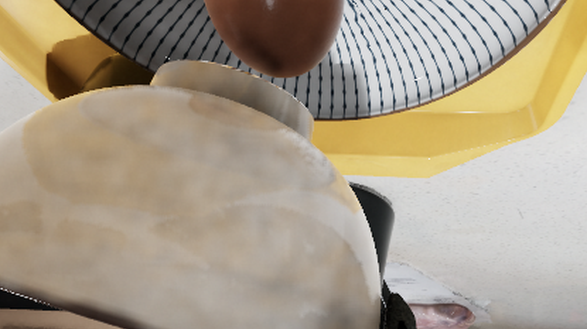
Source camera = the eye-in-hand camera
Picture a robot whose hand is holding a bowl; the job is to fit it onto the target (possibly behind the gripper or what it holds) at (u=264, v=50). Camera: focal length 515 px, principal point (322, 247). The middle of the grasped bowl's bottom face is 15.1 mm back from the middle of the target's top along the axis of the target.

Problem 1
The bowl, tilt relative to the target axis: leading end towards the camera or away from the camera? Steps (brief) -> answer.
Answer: If it were straight, the bowl would be seen about 59° from end-on
It's seen about 71° from end-on
Its back end leans 71 - 59 = 12° away from the camera, so its leading end points towards the camera
So: Towards
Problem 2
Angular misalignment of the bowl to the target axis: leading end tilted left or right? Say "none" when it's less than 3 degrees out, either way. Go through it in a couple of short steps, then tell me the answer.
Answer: Leading end at (237, 99)
50 mm back along its center line: (191, 264)
If it were straight, that would be at (207, 263)
The difference has a component of 16.1 px left
At about 3.75 px/mm, that's 16.1 / 3.75 = 4.3 mm
Its back end leans asin(4.3 / 50) = 5° that way, so its leading end points right
So: Right
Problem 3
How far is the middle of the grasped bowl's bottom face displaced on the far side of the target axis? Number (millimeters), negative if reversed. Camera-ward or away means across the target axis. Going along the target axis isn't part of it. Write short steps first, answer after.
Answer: Leading end at (237, 99), target at (264, 50)
Gap along the axis ≈ 15.1 mm
Pushed straight on, it lands at (246, 56)
Its miss has a component of 9.7 px away from the camera
Scale that way ≈ 2.07 px/mm
Offset = 9.7 / 2.07 = 4.7 mm
So: 4.7
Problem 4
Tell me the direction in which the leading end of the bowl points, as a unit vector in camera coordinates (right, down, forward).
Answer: [0.24, -0.96, 0.11]
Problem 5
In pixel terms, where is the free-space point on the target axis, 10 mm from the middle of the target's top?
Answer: (259, 79)
